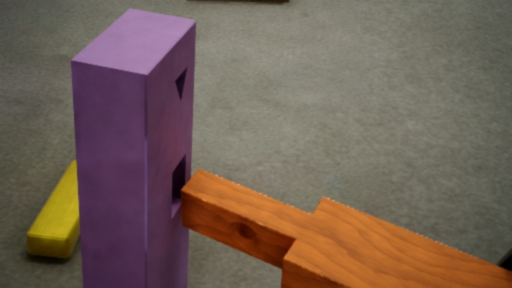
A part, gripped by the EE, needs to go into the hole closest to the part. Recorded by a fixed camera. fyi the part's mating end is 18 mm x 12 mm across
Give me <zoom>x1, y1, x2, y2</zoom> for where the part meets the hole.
<zoom>90, 18, 360, 288</zoom>
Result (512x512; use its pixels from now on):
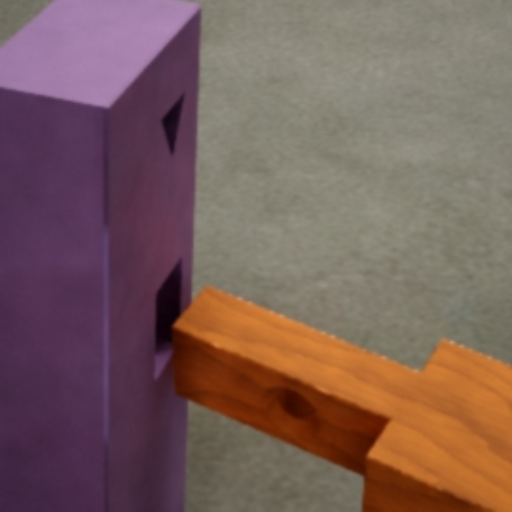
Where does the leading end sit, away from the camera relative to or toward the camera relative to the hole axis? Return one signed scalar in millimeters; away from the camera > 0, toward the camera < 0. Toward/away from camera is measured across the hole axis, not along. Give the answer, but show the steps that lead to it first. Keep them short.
Leading end at [190, 339], hole at [168, 319]
Gap along the axis ≈ 3.3 mm
Pushed straight in, it lands at [172, 335]
Its miss has a component of 7.9 px away from the camera
Scale that way ≈ 1.53 px/mm
Offset = 7.9 / 1.53 = 5.2 mm
Final answer: +5.2
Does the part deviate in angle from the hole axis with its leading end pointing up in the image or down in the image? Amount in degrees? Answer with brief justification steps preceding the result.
Leading end at [190, 339]
50 mm back along its center line: [443, 446]
If it were straight, that would be at [462, 400]
The difference has a component of 48.8 px down in the image
At about 5.86 px/mm, that's 48.8 / 5.86 = 8.3 mm
Its back end leans asin(8.3 / 50) = 10° that way, so its leading end points up in the image
Final answer: Up, 10°
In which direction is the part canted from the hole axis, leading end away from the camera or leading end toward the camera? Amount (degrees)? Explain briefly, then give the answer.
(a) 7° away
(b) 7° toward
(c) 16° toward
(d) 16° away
If it were straight, the part would be seen about 75° from end-on
It's seen about 68° from end-on
Its back end leans 75 - 68 = 7° toward the camera, so its leading end points away from the camera
Final answer: a
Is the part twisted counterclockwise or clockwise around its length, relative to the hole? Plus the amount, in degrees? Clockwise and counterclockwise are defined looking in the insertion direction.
Counterclockwise, 12°
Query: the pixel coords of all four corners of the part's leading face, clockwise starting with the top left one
[206, 283], [208, 351], [174, 394], [170, 326]
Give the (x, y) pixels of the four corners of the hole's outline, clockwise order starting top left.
[182, 255], [179, 342], [154, 382], [156, 293]
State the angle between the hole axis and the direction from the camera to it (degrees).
74°
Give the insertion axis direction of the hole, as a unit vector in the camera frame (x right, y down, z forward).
[-0.96, -0.20, 0.19]
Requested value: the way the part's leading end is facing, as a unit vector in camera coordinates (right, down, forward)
[-0.88, -0.34, 0.32]
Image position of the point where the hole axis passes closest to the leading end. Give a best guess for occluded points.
[186, 323]
